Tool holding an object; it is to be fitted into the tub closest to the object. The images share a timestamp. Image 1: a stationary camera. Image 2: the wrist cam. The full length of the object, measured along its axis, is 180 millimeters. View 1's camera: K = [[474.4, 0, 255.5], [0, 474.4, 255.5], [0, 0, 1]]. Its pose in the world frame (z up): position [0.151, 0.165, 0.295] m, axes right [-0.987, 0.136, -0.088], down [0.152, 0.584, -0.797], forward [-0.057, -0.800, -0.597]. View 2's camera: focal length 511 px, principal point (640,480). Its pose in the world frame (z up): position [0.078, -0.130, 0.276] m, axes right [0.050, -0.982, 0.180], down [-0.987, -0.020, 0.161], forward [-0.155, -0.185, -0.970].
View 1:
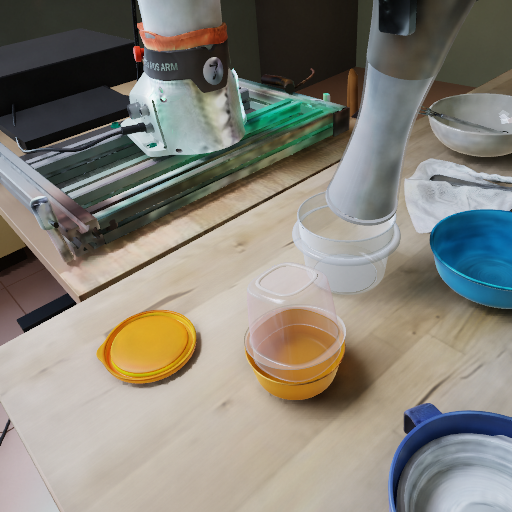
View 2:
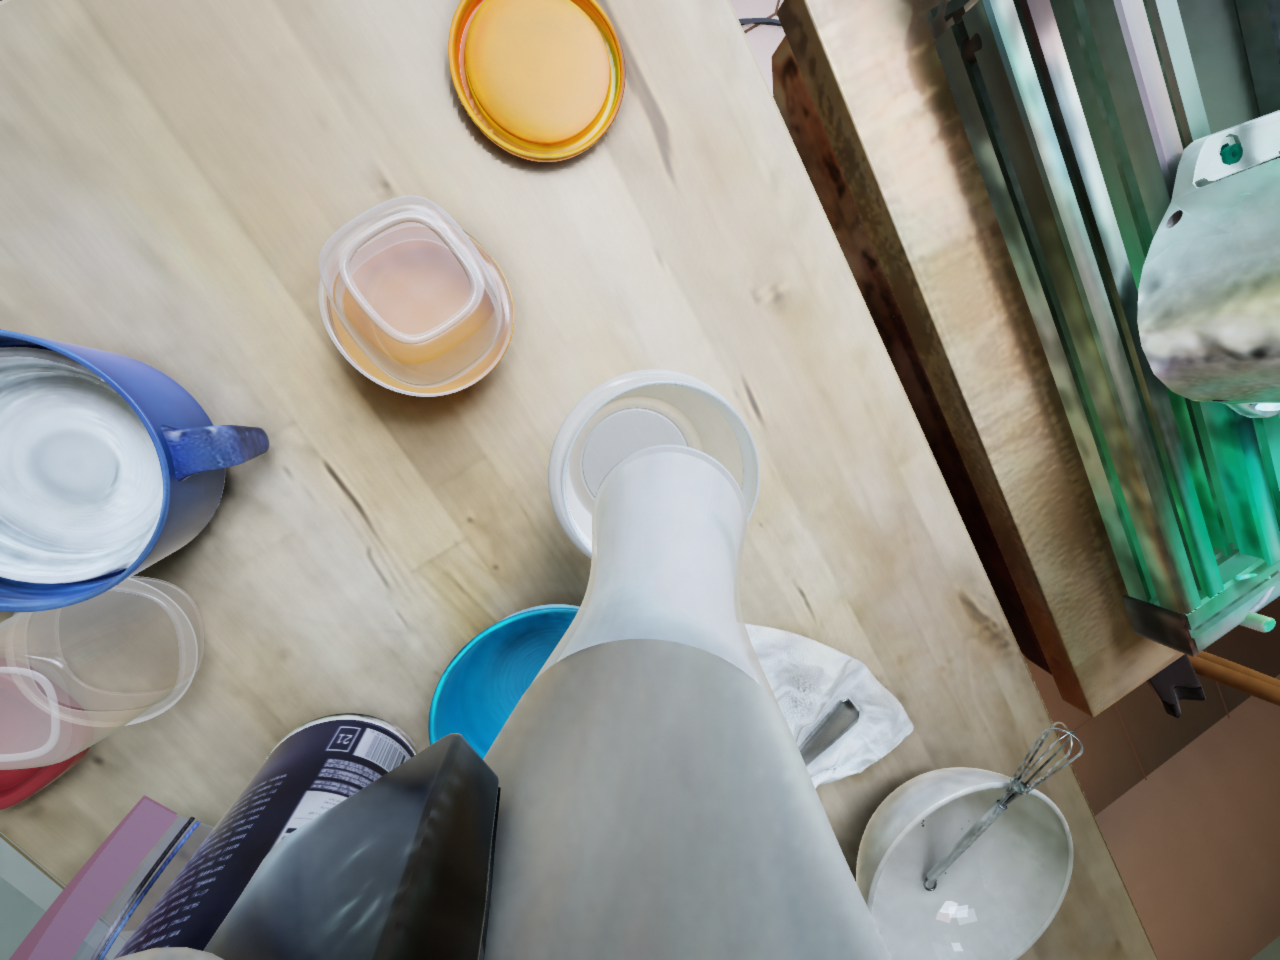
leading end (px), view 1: (361,200)
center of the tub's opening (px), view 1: (346,213)
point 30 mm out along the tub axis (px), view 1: (346,182)
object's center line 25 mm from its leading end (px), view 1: (367,178)
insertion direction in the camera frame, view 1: [0.09, 0.80, 0.60]
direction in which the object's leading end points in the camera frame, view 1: [-0.05, 0.63, 0.77]
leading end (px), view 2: (668,519)
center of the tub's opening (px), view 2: (664,483)
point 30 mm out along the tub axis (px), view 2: (683,497)
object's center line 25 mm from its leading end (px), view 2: (666,542)
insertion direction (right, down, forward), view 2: [-0.18, -0.16, 0.97]
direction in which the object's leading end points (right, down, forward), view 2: [0.08, -0.25, 0.96]
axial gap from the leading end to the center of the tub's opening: 11.1 mm
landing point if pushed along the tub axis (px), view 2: (662,513)
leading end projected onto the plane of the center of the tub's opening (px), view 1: (360,211)

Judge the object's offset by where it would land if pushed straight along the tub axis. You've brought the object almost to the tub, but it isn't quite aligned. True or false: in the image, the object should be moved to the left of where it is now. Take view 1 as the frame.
True

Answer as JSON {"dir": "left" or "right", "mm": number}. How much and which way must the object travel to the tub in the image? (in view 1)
{"dir": "left", "mm": 12.5}

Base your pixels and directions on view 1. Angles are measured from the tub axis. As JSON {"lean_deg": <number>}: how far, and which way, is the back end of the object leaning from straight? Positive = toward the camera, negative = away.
{"lean_deg": 12.2}

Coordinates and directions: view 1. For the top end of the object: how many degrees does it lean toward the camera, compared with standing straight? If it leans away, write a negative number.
+12.2°

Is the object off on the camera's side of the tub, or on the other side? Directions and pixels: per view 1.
the other side

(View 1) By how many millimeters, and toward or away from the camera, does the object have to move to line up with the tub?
4.0 mm toward the camera.

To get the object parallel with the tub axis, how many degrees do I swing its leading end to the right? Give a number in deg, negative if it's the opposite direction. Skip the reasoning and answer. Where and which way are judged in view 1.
10.1

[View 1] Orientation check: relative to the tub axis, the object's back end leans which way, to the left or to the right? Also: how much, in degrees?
10.1 deg right
